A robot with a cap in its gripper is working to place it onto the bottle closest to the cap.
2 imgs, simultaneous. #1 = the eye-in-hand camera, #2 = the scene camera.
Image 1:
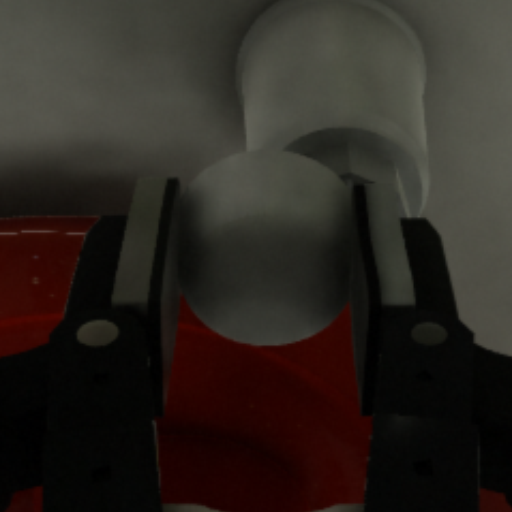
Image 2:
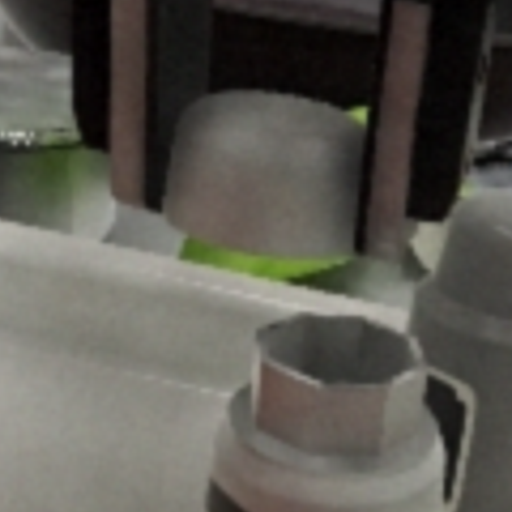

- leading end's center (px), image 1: (268, 231)
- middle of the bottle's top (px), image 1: (344, 232)
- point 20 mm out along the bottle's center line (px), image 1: (349, 297)
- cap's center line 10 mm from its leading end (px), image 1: (267, 264)
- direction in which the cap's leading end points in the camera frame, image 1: [-0.05, -0.54, 0.84]
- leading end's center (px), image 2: (273, 219)
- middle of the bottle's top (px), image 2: (342, 349)
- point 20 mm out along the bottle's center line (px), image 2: (355, 223)
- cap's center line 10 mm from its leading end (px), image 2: (278, 154)
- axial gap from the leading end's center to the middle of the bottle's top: 14 mm
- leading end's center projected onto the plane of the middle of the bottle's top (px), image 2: (267, 306)
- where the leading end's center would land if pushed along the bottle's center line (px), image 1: (269, 187)
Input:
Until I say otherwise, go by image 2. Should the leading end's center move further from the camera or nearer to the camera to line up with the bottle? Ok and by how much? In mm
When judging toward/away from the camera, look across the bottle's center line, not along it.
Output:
13 mm nearer
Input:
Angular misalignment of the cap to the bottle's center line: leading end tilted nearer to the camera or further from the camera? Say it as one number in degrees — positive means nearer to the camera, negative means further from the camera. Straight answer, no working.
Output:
1.3
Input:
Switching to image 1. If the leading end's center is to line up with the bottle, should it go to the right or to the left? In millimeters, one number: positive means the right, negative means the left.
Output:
14
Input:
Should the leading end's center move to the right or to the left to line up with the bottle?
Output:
right
